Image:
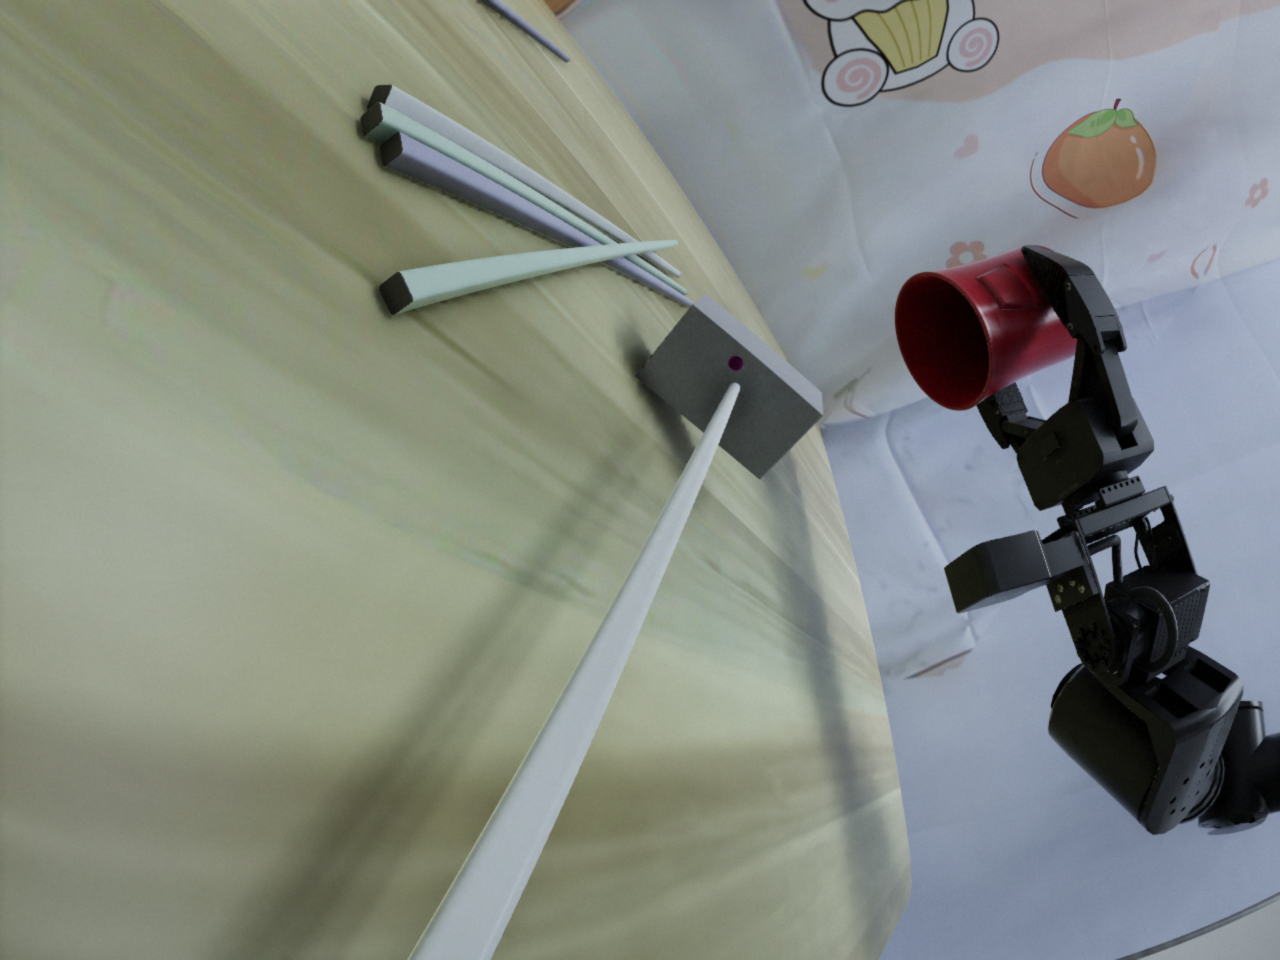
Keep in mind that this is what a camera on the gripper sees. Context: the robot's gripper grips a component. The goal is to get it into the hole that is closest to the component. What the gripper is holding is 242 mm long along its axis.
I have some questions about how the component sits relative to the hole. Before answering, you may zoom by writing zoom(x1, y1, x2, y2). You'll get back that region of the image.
zoom(690, 330, 790, 430)
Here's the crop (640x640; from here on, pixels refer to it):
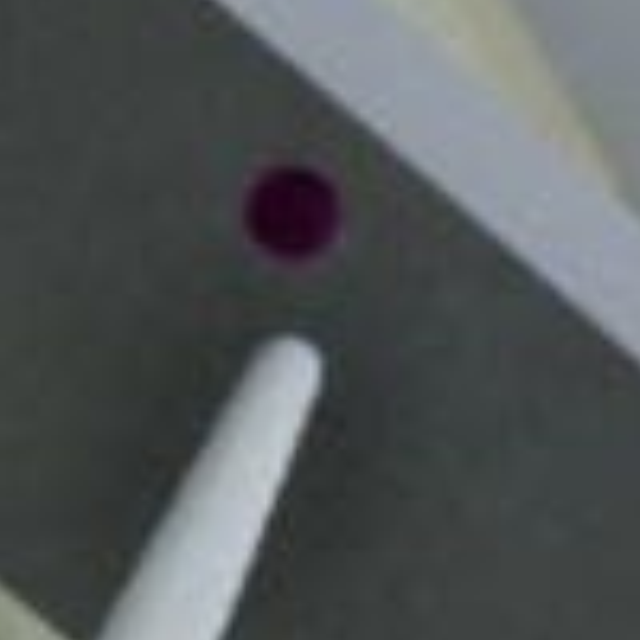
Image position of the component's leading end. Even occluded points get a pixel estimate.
[288, 366]
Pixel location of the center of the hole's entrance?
[292, 213]
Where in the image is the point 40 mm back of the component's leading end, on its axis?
[185, 587]
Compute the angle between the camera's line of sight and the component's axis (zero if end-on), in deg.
17°
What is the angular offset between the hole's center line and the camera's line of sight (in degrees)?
15°
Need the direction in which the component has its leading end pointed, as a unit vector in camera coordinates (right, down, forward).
[0.27, -0.41, 0.87]
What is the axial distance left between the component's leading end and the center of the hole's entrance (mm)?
6 mm
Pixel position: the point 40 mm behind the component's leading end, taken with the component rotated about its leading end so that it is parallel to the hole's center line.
[199, 593]
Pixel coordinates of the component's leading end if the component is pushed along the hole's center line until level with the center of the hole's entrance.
[299, 337]
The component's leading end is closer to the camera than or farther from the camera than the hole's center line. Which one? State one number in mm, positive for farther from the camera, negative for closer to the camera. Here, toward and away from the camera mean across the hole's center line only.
7
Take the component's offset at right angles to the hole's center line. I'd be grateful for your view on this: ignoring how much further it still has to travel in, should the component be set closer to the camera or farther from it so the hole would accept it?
closer
